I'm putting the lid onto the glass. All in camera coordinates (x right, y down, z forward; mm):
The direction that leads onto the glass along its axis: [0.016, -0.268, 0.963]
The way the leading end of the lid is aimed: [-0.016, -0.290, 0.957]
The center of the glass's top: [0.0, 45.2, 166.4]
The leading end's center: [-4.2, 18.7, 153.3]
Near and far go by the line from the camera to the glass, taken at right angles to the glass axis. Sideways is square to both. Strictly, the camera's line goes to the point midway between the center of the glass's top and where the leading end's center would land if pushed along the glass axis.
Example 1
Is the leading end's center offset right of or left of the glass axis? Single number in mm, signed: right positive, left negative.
-5.8
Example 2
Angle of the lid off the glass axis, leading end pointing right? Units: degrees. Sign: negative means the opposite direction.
-2.0
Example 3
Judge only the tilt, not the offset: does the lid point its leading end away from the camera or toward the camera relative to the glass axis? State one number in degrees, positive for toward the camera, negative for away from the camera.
1.2
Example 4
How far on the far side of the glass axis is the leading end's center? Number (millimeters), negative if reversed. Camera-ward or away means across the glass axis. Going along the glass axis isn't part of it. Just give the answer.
-28.7
